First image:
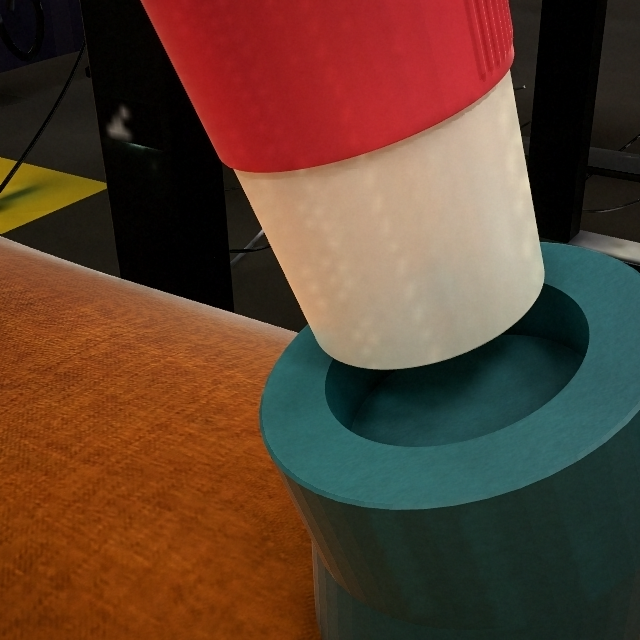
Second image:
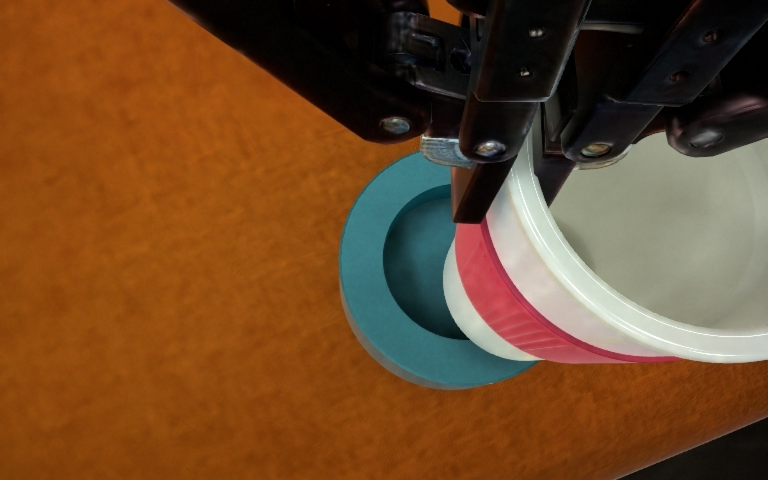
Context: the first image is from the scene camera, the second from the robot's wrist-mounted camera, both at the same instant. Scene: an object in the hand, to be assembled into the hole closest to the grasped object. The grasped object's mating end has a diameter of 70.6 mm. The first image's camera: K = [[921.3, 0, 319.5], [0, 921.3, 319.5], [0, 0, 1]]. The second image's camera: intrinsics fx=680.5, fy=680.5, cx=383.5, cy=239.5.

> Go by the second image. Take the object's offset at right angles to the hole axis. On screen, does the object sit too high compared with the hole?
No
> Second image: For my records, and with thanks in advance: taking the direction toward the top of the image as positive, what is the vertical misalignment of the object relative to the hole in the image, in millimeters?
-11 mm
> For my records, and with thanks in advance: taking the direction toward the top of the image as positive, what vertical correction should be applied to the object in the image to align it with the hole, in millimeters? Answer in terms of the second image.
+11 mm
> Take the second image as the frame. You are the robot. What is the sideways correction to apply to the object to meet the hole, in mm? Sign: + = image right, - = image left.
-24 mm
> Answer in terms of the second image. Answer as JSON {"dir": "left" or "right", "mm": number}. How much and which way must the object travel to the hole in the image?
{"dir": "left", "mm": 24}
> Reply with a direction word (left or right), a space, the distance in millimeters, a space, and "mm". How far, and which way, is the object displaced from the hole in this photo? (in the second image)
right 24 mm
